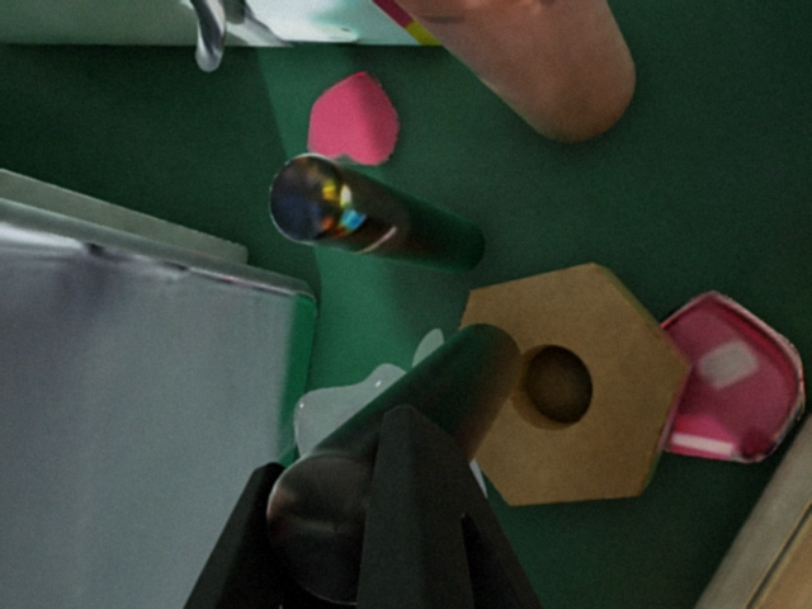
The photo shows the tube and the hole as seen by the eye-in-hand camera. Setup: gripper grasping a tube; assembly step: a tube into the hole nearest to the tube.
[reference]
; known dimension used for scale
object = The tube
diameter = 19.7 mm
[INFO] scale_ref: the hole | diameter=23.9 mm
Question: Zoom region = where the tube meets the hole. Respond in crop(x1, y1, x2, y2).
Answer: crop(330, 190, 650, 510)
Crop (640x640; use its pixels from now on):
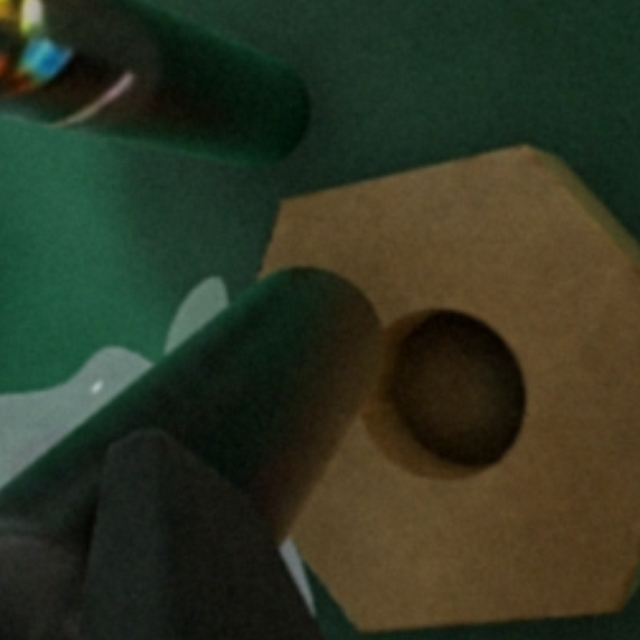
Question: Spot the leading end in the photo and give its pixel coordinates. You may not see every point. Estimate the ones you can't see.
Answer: (307,342)
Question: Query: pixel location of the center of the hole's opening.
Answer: (439,394)
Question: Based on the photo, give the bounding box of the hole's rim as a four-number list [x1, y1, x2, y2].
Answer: [356, 308, 525, 481]
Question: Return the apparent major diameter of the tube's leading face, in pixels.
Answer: 158
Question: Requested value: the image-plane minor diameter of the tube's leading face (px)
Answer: 149
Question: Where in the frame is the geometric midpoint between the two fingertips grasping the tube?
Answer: (49,522)
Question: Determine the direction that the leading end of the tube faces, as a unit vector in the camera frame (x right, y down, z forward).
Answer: [0.29, -0.14, 0.95]
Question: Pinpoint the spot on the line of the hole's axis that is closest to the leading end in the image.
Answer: (379,410)
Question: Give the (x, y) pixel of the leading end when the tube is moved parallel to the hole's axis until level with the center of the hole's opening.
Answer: (374,334)
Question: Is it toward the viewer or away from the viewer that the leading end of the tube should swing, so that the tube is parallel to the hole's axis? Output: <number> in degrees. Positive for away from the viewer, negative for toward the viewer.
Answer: -8
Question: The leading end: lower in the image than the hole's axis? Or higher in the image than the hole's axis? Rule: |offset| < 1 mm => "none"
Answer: higher
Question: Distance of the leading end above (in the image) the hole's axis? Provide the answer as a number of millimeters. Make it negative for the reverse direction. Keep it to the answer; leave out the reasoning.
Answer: 10
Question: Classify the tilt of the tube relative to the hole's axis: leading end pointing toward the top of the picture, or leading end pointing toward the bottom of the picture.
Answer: up
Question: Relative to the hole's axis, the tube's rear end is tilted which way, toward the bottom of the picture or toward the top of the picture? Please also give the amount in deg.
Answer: 12° down
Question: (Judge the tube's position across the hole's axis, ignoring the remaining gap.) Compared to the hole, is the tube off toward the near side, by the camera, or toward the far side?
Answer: Toward the far side, 7 mm.
